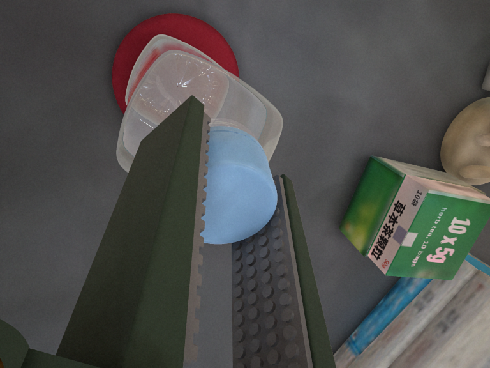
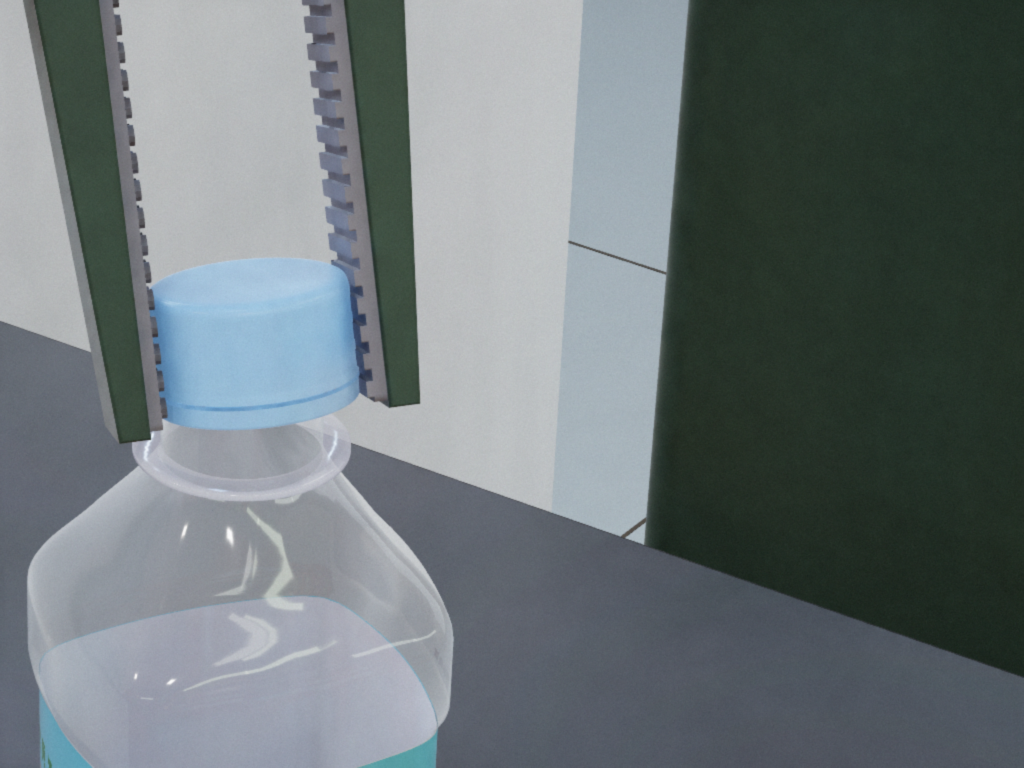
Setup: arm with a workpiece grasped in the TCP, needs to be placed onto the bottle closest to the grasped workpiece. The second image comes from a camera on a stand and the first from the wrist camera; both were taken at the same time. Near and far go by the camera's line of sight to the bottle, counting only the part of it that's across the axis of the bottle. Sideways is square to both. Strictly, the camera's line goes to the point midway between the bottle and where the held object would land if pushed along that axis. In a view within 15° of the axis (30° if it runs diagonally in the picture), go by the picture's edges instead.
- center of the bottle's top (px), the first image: (216, 166)
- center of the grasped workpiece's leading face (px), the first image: (218, 169)
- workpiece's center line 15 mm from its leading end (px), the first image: (222, 199)
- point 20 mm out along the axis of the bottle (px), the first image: (228, 193)
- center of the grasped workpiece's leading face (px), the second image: (257, 400)
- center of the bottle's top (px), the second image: (241, 439)
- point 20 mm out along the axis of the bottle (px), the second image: (244, 323)
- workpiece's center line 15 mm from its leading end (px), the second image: (248, 305)
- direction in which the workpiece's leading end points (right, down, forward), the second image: [0.07, 0.96, 0.28]
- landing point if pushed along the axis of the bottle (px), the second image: (256, 442)
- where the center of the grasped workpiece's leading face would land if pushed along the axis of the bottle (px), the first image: (214, 160)
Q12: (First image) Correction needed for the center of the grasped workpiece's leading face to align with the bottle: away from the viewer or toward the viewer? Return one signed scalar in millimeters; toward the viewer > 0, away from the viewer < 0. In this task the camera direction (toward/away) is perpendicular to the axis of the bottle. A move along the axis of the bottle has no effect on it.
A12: -2.5
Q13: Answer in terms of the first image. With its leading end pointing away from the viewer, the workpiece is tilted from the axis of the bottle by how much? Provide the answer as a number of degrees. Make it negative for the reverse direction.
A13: -9
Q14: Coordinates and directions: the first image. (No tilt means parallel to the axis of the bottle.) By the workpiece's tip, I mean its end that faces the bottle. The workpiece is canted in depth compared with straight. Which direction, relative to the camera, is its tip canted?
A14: Toward the camera
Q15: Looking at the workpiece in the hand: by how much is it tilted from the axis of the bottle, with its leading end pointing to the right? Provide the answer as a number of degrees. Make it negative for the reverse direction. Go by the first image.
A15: 10
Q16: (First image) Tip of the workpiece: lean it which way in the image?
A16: Left
